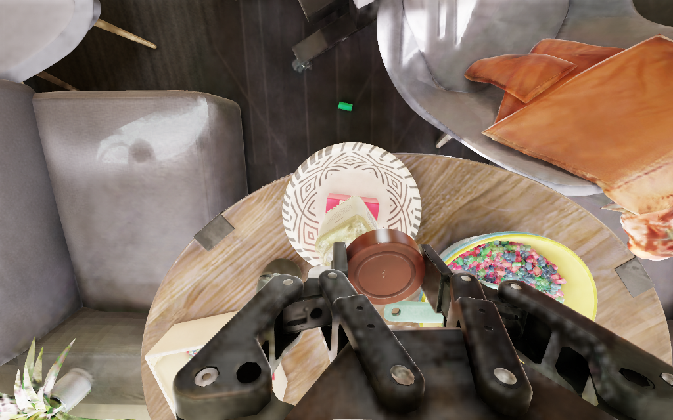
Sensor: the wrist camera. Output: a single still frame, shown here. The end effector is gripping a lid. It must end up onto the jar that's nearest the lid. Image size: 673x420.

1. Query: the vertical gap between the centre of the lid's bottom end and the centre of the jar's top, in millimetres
19.5 mm
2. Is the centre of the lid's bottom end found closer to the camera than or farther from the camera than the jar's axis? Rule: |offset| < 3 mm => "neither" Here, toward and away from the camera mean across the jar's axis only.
closer
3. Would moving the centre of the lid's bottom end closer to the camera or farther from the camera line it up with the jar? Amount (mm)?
farther, 12.0 mm
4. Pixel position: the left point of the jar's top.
(322, 269)
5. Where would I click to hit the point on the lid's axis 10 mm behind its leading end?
(383, 273)
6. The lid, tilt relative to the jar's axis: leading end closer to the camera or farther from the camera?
closer
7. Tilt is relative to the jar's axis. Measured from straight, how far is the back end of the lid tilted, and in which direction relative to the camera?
15.3°, away from the camera
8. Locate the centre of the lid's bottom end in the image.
(381, 261)
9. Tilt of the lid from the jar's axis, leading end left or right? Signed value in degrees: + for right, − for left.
-1.9
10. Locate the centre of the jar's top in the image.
(351, 267)
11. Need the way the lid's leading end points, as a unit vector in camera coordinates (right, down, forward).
[-0.01, -0.50, 0.87]
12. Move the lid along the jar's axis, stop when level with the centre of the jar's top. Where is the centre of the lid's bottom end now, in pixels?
(378, 247)
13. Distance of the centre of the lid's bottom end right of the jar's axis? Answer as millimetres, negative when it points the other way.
18.7
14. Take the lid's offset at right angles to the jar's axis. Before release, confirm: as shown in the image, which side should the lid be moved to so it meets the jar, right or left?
Left
